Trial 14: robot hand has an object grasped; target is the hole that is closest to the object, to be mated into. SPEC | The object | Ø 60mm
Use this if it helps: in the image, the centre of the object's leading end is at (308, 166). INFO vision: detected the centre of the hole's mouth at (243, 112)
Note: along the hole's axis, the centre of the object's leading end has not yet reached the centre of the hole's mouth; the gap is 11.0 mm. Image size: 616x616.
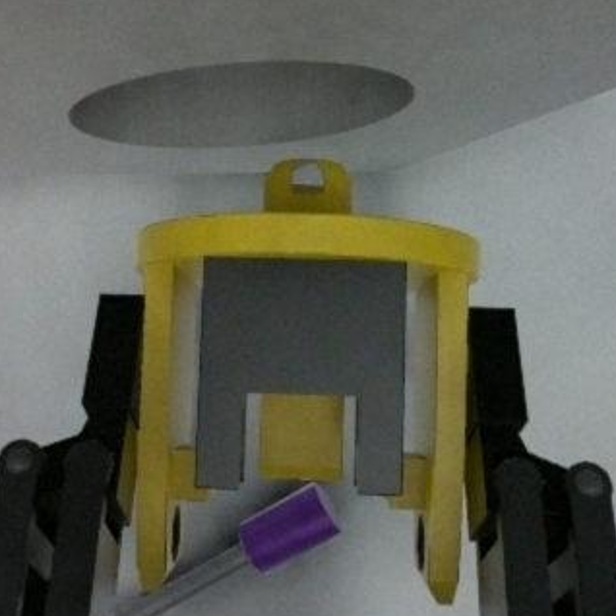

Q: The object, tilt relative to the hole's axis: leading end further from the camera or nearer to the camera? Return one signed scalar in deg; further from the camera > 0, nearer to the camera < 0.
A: 4

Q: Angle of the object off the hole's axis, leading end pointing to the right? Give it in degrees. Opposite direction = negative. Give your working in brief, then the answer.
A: Leading end at (308, 166)
50 mm back along its center line: (300, 450)
If it were straight, that would be at (330, 447)
The difference has a component of 30.7 px to the left
At about 5.71 px/mm, that's 30.7 / 5.71 = 5.4 mm
Its back end leans asin(5.4 / 50) = 6° that way, so its leading end points to the right
So: 6

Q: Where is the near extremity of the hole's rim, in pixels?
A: (231, 63)

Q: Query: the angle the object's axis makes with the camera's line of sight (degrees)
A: 76

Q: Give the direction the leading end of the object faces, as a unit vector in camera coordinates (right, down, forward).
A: [0.03, -1.00, 0.09]

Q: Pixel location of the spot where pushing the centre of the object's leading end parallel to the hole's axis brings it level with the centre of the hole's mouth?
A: (304, 105)

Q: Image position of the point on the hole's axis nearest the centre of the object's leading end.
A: (247, 173)
